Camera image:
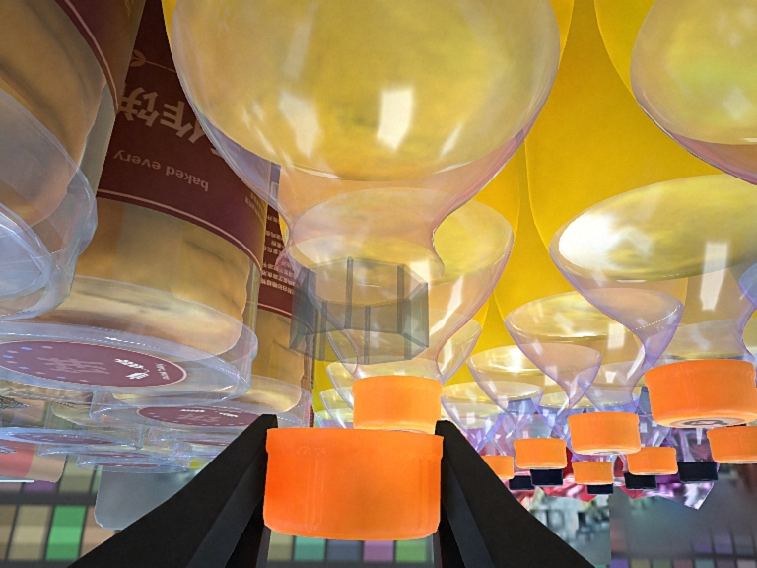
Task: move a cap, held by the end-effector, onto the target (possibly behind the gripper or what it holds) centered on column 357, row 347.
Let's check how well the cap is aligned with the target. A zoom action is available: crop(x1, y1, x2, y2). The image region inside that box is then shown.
crop(200, 248, 520, 568)
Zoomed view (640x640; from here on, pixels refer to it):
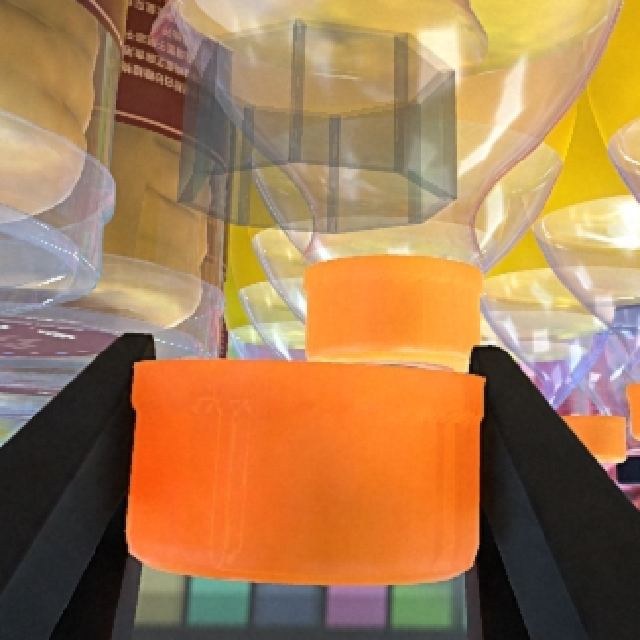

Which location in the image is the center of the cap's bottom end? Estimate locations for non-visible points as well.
(310, 373)

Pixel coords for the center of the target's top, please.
(315, 200)

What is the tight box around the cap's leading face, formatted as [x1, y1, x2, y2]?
[133, 359, 486, 384]

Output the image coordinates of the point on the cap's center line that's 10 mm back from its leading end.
(305, 491)

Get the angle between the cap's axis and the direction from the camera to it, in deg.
87

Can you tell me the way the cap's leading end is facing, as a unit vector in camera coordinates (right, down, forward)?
[0.04, -0.95, 0.30]

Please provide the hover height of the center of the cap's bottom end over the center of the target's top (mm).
15.5

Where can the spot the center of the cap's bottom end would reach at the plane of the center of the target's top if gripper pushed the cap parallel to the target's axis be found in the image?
(315, 206)

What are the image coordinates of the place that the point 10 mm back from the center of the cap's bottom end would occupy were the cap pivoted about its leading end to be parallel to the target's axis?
(307, 491)

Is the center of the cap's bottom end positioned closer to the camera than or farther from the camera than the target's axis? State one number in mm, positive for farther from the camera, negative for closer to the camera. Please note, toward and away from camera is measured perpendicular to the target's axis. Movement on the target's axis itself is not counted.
2.1

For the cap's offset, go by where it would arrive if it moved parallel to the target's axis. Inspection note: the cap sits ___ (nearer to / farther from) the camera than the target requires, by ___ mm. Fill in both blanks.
Farther from, 2.1 mm

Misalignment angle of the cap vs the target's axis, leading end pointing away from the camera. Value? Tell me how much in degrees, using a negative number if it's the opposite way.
-4

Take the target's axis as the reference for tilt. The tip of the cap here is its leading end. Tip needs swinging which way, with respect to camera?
Away from the camera.

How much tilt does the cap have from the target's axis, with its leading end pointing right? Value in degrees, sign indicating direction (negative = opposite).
1
